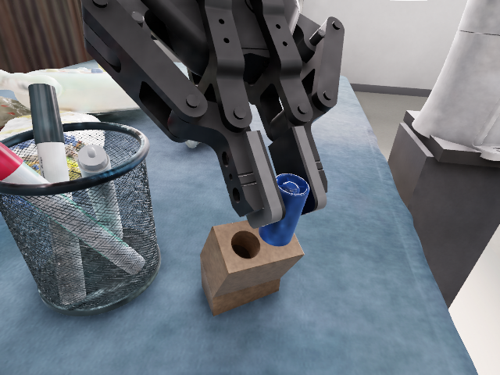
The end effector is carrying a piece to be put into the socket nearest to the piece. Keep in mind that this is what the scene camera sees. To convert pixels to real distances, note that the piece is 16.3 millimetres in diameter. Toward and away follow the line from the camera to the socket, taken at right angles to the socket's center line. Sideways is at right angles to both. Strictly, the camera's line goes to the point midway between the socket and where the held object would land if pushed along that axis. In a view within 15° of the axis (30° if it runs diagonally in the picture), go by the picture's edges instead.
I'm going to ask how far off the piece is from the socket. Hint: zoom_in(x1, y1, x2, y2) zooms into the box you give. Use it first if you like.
zoom_in(140, 150, 330, 340)
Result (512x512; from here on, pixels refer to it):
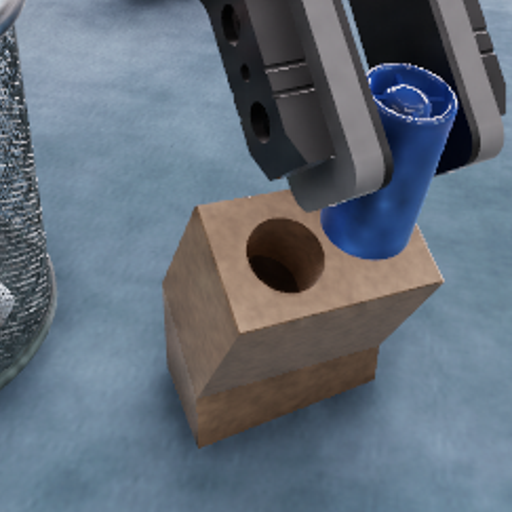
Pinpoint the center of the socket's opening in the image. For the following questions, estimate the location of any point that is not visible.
(286, 254)
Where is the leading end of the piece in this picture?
(364, 225)
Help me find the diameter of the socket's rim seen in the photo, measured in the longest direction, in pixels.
83
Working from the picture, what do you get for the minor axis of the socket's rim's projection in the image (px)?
71
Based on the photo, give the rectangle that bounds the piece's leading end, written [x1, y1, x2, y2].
[319, 192, 409, 261]
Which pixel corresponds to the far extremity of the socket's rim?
(306, 226)
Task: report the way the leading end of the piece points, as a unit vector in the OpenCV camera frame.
[-0.18, 0.77, 0.61]
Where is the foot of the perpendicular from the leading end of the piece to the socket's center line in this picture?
(337, 175)
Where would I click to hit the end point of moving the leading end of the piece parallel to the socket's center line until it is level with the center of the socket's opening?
(307, 299)
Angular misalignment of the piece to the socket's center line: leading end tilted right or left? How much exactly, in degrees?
13 degrees right
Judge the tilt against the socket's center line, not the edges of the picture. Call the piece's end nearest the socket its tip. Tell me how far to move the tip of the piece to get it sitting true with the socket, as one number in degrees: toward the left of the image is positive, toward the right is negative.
13°
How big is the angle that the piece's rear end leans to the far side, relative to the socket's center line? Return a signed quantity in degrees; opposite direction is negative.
+8
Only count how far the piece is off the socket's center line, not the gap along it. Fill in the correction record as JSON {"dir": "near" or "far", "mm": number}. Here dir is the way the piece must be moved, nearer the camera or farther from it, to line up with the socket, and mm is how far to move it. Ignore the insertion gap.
{"dir": "far", "mm": 5.7}
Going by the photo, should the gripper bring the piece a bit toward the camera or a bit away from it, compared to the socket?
A bit away from the camera, 5.7 mm.
